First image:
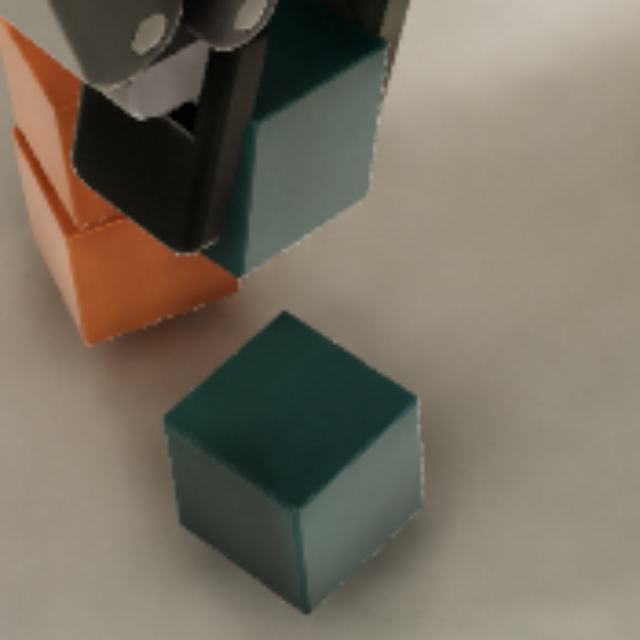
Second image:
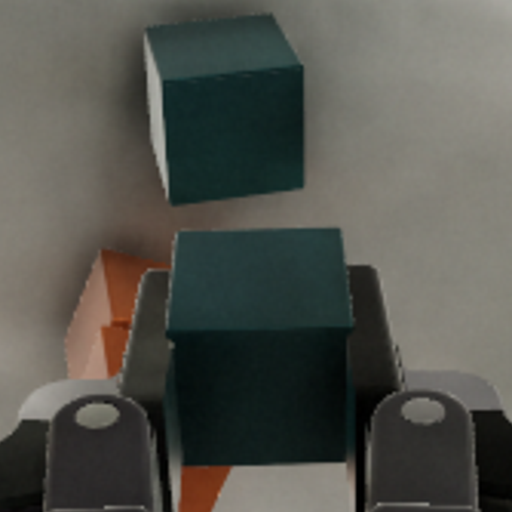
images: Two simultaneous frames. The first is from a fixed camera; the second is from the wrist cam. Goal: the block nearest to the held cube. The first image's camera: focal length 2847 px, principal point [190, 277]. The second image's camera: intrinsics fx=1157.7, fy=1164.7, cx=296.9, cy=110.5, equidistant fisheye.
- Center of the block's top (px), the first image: [289, 405]
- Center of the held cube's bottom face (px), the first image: [234, 193]
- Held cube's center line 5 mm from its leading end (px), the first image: [237, 163]
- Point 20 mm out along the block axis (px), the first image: [279, 312]
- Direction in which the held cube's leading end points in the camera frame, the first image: [-0.06, 0.75, 0.65]
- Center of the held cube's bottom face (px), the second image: [261, 295]
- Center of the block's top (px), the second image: [236, 138]
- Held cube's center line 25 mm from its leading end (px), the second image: [262, 400]
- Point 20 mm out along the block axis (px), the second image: [259, 195]
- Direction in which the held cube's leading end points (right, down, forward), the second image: [-0.03, -0.45, 0.89]
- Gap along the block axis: 34.2 mm
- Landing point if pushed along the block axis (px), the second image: [220, 186]
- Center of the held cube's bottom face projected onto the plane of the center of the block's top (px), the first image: [255, 358]

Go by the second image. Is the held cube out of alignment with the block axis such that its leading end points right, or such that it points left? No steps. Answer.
Right

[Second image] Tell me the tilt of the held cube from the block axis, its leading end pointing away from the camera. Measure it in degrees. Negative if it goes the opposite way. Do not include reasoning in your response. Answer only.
+4

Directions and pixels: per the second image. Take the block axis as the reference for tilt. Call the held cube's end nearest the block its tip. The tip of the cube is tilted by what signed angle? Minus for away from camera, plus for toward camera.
-4°

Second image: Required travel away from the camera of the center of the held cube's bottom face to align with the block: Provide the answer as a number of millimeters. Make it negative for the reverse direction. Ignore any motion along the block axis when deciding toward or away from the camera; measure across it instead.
-8.2

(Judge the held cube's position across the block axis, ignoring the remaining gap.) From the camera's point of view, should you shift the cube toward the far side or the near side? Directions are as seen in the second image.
The near side

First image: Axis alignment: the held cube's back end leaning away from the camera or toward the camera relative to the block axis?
Away

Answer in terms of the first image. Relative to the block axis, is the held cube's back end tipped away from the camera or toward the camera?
Away

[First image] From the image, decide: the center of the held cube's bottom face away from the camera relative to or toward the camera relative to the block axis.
Away

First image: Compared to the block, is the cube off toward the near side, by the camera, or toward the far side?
Toward the far side, 9.1 mm.
